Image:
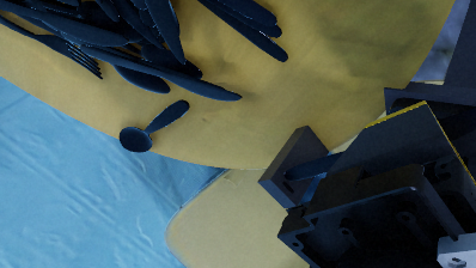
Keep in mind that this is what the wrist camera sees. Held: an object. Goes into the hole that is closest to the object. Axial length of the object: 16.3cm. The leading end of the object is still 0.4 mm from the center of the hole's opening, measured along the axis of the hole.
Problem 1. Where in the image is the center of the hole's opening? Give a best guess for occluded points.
[288, 187]
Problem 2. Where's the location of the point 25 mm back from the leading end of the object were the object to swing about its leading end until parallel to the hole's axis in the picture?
[310, 172]
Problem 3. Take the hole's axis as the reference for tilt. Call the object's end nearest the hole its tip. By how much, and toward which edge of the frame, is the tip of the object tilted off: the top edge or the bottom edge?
4° toward the bottom edge
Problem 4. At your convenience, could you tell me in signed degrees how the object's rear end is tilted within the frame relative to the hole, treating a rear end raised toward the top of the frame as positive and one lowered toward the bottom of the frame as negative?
+4°
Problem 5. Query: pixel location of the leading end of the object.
[286, 177]
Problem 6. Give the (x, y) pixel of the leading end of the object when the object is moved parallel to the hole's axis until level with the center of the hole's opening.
[286, 177]
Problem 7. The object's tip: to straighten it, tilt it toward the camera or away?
Away, by 2°.
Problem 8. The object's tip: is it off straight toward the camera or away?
Toward, by 2°.
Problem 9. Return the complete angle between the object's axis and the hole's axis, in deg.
5
